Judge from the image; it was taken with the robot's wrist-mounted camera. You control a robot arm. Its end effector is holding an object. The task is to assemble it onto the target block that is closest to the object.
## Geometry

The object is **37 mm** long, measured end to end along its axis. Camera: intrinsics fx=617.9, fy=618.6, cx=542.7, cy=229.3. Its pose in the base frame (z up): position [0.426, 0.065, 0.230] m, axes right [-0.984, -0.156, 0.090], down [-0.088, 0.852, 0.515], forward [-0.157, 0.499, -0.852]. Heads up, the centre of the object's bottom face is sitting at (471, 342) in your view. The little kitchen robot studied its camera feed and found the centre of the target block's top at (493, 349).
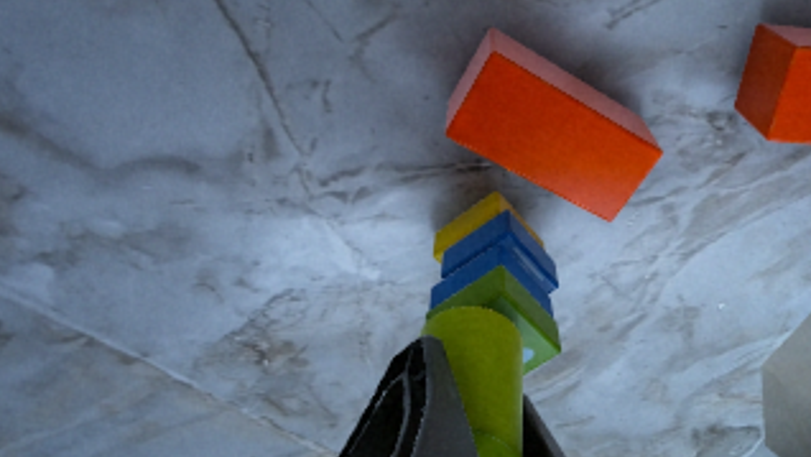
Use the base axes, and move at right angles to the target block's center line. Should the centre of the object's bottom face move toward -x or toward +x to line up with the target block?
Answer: -x
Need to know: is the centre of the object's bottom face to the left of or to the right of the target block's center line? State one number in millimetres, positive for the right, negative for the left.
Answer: -6.0
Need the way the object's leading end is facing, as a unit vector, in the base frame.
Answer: [-0.06, -0.09, -0.99]
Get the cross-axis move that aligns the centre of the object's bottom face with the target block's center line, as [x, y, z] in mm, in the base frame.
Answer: [-6.6, 4.4, 0.0]
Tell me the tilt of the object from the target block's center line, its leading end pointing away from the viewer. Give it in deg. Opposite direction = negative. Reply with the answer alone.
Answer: -4.9
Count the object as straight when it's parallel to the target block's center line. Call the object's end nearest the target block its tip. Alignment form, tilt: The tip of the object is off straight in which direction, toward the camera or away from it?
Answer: The tip is off straight by 4.9° toward the camera.
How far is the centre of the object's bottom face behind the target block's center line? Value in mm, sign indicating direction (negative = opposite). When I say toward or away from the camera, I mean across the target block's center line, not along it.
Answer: -5.2
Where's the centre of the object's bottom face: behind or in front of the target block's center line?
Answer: in front
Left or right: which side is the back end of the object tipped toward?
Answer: Left
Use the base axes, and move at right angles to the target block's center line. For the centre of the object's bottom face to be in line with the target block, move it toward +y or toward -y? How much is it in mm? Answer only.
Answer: +y, 4.4 mm
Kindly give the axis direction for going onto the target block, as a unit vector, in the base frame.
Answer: [0.00, 0.00, -1.00]
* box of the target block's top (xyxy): [420, 291, 564, 400]
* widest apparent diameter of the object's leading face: 105 px
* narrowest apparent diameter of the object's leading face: 73 px
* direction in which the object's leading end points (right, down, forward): [-0.01, -0.59, 0.81]
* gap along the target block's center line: 3.0 mm
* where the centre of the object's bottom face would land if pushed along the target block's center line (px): (471, 335)
